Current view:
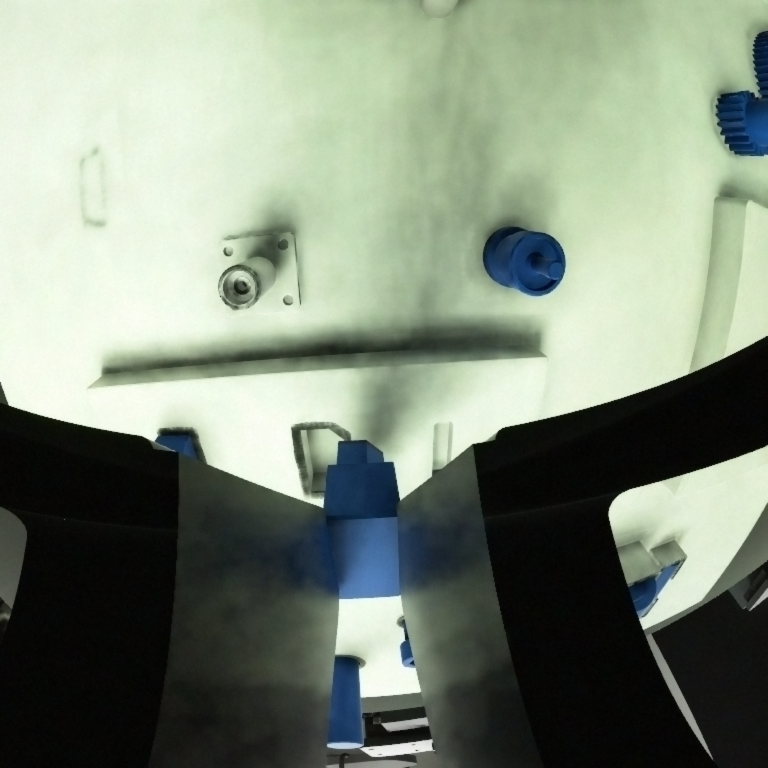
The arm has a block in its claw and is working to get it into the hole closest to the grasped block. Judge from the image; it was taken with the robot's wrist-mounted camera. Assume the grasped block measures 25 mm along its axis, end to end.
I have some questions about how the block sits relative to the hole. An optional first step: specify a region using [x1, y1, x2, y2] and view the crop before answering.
[200, 320, 490, 610]
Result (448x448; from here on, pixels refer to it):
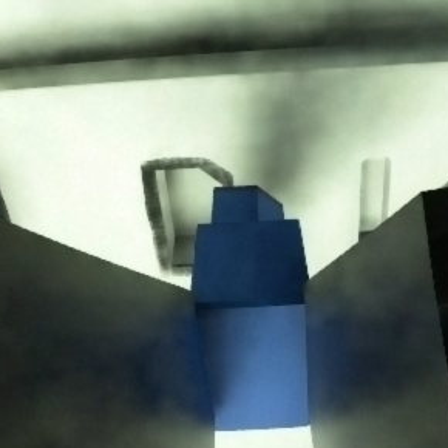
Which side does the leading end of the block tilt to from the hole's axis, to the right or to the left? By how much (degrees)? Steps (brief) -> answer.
Leading end at (251, 241)
20 mm back along its center line: (255, 342)
If it were straight, that would be at (258, 349)
The difference has a component of 3.8 px to the left
At about 8.9 px/mm, that's 3.8 / 8.9 = 0.4 mm
Its rear end leans asin(0.4 / 20) = 1° that way, so its leading end points to the right
Final answer: 1° right
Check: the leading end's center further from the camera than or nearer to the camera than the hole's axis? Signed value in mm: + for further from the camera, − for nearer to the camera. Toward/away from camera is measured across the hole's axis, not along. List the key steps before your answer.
Leading end at (251, 241), hole at (194, 220)
Gap along the axis ≈ 10.6 mm
Pushed straight in, it lands at (248, 199)
Its miss has a component of 21.7 px nearer to the camera
Scale that way ≈ 5.19 px/mm
Offset = 21.7 / 5.19 = 4.2 mm
Final answer: -4.2
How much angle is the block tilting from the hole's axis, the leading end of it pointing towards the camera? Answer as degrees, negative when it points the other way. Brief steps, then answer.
If it were straight, the block would be seen about 39° from end-on
It's seen about 35° from end-on
Its rear end leans 39 - 35 = 4° nearer to the camera, so its leading end points further from the camera
Final answer: -4
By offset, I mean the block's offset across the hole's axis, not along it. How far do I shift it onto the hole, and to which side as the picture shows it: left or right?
8.5 mm to the left
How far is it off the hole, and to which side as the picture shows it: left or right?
8.5 mm to the right
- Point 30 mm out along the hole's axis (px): (185, 367)
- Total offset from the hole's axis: 9.5 mm
